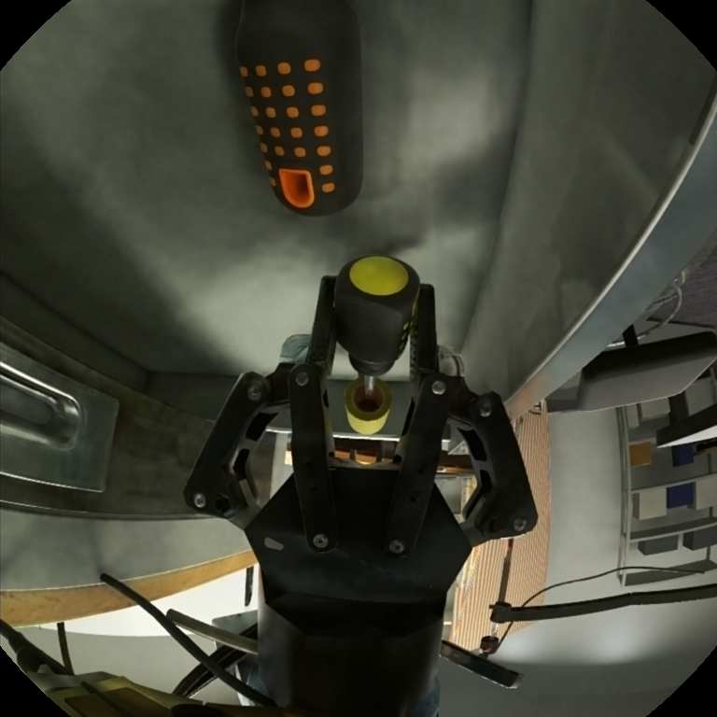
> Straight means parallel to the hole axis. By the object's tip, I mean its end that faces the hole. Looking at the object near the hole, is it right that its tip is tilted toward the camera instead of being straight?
Yes

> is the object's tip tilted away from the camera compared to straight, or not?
no

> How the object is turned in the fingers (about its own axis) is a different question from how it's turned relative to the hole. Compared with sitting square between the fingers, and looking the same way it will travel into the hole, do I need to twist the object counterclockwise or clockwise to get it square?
counterclockwise

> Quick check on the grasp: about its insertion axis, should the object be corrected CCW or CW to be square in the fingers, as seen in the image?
CCW

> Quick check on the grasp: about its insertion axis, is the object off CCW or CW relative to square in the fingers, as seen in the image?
CW
